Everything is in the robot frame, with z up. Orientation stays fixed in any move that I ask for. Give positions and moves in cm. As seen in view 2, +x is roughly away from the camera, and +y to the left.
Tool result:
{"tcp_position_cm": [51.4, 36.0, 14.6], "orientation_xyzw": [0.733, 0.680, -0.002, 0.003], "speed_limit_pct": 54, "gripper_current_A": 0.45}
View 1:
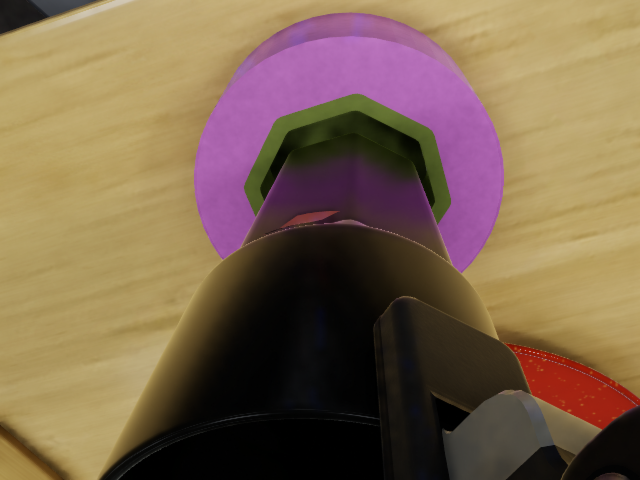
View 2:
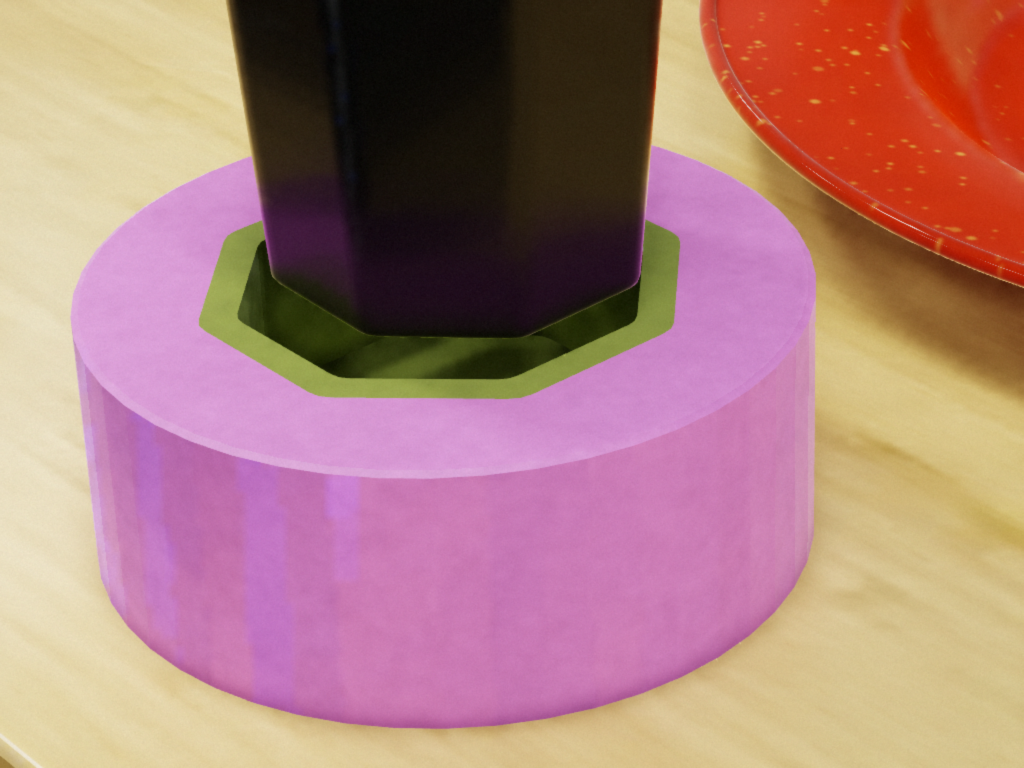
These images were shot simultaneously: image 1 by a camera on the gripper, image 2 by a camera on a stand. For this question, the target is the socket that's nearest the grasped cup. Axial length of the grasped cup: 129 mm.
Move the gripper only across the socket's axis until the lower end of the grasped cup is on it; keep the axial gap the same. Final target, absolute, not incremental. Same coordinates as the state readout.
[51.3, 36.3, 14.6]
